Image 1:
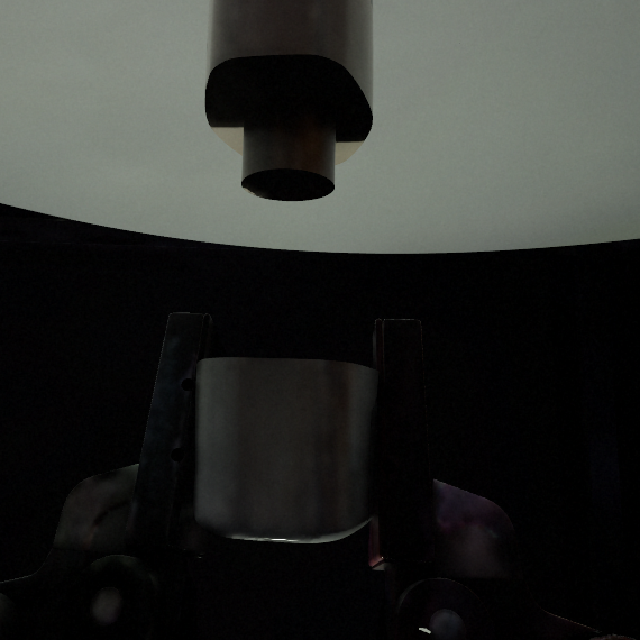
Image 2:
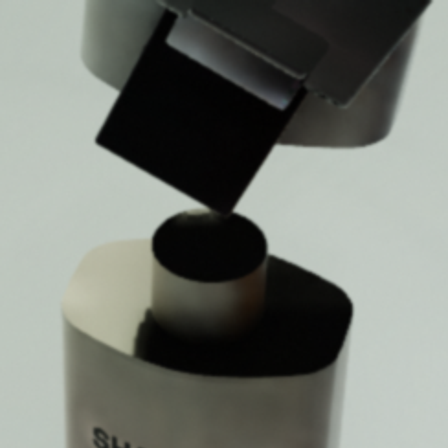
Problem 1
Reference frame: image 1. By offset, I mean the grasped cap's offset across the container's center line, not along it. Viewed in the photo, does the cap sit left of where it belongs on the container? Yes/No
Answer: No

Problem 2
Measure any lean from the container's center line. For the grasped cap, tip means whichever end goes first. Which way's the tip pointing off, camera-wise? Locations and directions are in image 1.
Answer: Away from the camera.

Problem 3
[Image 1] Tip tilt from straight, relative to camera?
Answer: 6° away from the camera.

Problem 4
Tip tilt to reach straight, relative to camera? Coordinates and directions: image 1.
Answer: 6° toward the camera.

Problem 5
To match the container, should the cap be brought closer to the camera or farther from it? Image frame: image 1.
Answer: Farther

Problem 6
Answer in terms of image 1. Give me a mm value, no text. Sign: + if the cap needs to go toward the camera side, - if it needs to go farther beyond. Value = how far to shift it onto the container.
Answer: -5.0
